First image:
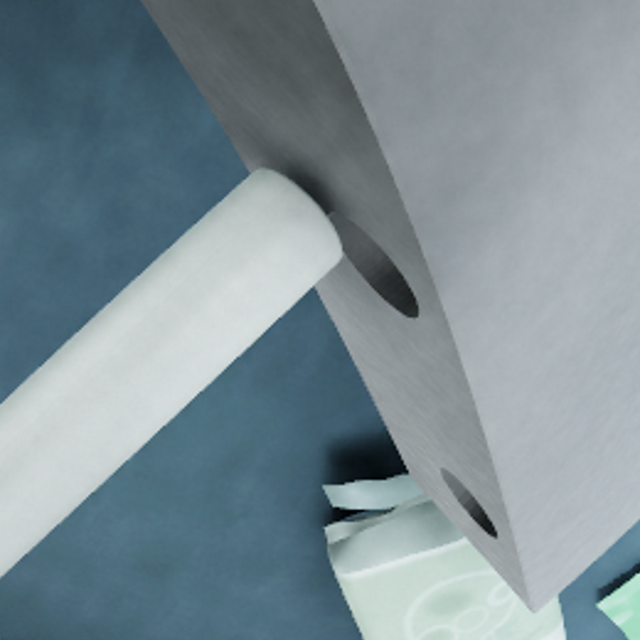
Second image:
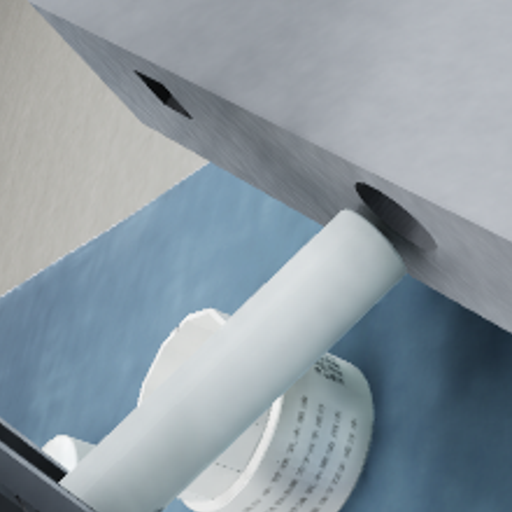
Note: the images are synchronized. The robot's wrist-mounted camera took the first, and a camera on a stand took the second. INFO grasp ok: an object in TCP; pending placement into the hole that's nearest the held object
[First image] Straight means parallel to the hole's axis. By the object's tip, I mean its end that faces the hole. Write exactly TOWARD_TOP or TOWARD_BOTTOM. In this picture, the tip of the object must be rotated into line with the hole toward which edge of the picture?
TOWARD_BOTTOM
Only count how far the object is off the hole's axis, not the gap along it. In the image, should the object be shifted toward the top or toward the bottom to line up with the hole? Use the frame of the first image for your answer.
Toward the bottom
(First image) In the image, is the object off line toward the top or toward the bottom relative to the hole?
Toward the top
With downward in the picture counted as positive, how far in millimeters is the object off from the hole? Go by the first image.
-11 mm
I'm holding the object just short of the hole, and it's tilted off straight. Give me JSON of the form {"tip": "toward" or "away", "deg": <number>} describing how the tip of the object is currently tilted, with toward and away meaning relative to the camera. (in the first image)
{"tip": "away", "deg": 7}
